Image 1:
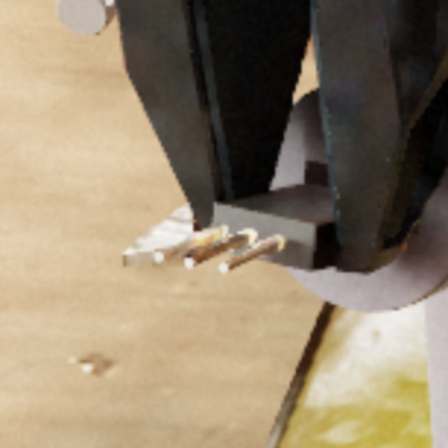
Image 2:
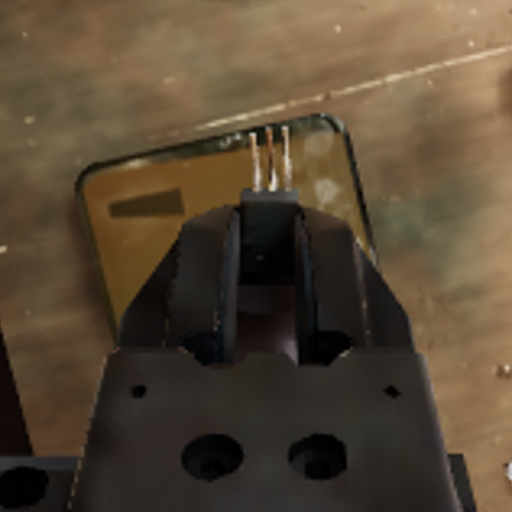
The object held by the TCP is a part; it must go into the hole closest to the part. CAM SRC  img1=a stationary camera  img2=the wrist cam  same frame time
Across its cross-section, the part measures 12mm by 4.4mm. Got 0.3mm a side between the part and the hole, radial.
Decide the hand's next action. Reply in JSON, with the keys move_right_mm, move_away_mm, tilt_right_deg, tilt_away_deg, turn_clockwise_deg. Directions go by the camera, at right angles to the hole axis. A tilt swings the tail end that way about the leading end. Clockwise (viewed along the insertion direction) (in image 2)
{"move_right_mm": 0.1, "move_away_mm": -1.6, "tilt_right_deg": -1, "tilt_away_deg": 3, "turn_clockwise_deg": 1}
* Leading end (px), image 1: [355, 216]
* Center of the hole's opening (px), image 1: [361, 197]
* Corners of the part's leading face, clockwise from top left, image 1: [304, 182], [412, 205], [407, 250], [299, 226]
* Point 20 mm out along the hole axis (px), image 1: [263, 236]
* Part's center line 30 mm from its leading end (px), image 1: [196, 257]
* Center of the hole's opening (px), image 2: [264, 276]
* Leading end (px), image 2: [263, 266]
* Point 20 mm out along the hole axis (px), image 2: [264, 188]
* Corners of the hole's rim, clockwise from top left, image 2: [232, 268], [296, 268], [296, 284], [231, 284]
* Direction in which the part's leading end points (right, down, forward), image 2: [-0.06, 0.89, 0.45]
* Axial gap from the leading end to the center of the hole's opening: 1.2 mm
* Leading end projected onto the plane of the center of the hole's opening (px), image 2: [263, 271]
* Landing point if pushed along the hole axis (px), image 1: [361, 213]
